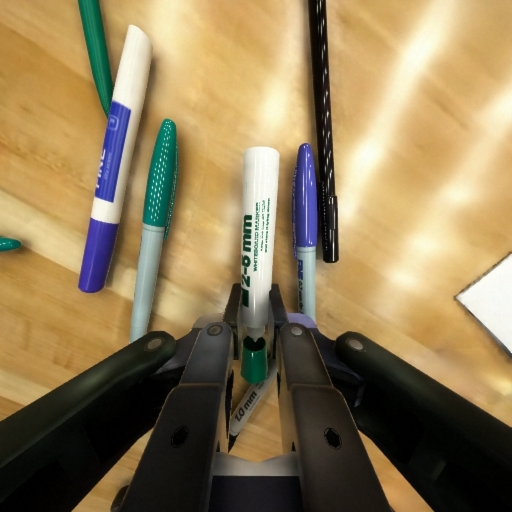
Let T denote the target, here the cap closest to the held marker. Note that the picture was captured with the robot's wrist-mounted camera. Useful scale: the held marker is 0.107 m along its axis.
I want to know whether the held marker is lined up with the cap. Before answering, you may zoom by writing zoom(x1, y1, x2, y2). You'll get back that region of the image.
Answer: zoom(210, 270, 310, 370)
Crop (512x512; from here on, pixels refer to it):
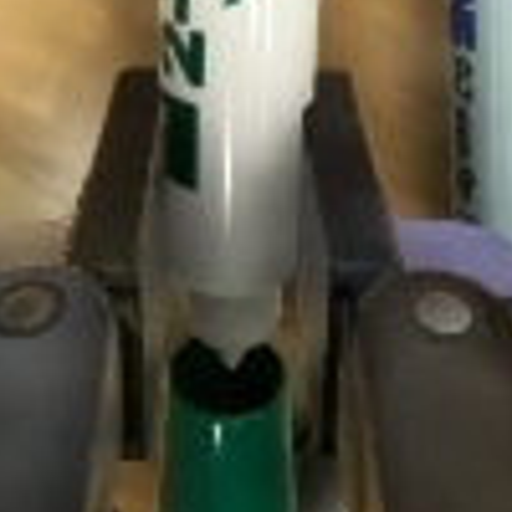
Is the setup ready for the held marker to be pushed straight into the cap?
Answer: Not yet. Shift the held marker 2 mm farther from the camera. Then guide it straight in.
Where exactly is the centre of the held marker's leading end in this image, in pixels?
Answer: x=230, y=365
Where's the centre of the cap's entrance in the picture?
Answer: x=227, y=372
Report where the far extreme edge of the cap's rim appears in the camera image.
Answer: x=228, y=333
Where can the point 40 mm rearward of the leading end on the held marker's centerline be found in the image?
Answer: x=241, y=65
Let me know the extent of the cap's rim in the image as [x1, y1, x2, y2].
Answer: [172, 334, 282, 416]
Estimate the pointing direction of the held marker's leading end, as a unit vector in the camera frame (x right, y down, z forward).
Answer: [-0.03, 0.97, 0.23]
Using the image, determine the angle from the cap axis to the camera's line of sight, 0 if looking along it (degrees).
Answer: 48.8 degrees
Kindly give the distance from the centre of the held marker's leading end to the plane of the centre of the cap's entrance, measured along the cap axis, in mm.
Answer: 3 mm
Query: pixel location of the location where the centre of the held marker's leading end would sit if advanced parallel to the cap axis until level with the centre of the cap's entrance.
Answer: x=230, y=382
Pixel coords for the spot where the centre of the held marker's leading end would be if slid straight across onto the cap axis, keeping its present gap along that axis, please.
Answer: x=227, y=354
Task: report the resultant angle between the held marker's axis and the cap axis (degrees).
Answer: 0.5 degrees
